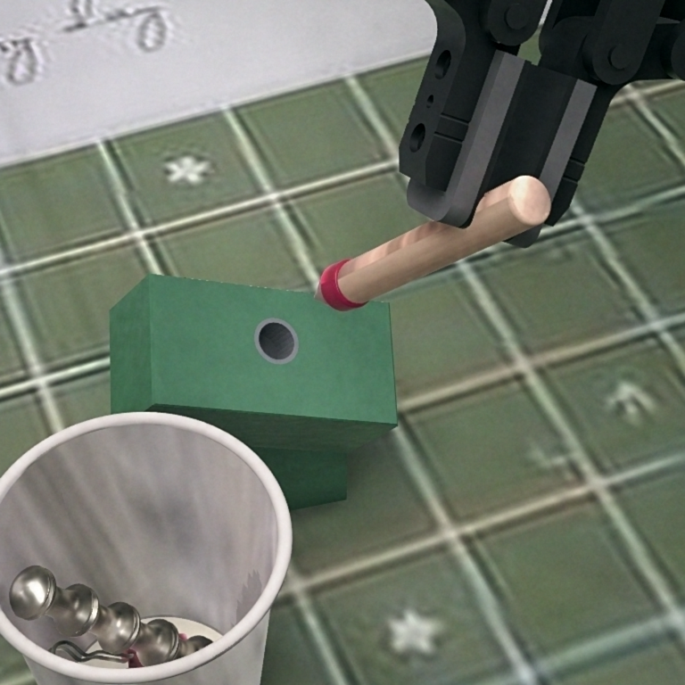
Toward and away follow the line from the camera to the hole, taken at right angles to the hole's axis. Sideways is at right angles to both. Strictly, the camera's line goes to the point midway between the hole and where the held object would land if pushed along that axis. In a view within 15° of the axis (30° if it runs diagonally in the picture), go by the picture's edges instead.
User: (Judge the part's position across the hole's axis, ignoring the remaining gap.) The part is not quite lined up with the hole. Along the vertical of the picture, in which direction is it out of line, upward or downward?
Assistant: Upward
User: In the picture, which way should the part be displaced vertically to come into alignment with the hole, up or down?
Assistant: Down
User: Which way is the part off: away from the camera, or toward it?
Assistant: toward
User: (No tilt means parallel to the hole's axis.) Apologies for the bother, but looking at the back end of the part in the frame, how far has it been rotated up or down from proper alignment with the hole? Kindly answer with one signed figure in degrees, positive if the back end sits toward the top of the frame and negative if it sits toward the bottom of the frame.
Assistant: -6°
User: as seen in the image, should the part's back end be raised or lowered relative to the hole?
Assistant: it should be raised.
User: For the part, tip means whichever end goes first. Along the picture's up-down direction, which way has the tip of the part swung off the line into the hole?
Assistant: Upward
